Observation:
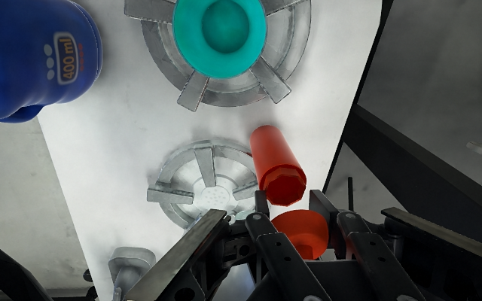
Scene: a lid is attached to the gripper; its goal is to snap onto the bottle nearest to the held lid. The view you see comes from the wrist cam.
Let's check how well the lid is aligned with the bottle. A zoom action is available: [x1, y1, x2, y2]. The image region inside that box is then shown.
[230, 120, 360, 250]
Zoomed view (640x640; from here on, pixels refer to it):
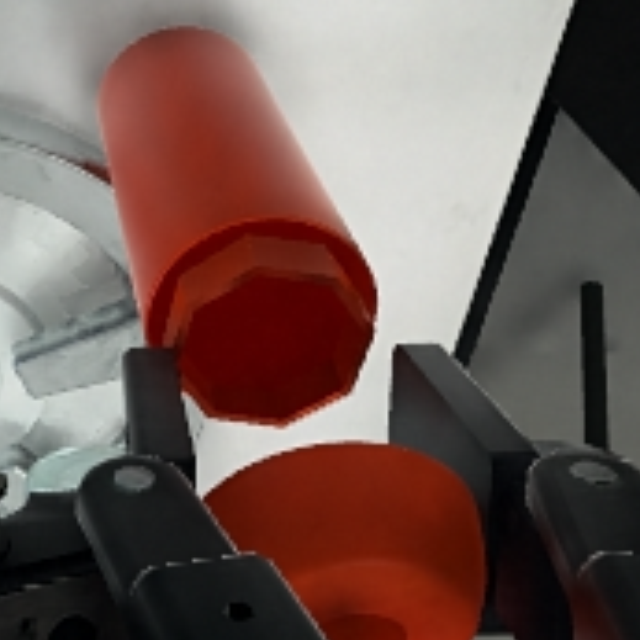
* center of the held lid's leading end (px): (325, 539)
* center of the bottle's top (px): (270, 350)
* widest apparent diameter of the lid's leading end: 302 px
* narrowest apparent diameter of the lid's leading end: 182 px
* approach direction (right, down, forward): [-0.01, -0.49, 0.87]
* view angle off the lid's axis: 55°
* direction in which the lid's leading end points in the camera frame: [-0.01, -0.57, 0.82]
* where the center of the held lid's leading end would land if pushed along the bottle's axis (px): (277, 369)
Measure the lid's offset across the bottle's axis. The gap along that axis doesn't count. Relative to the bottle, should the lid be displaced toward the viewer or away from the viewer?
Toward the viewer
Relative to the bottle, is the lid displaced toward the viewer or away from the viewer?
Away from the viewer
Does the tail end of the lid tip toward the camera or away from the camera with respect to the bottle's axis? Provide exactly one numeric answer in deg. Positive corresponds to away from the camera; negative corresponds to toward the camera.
6
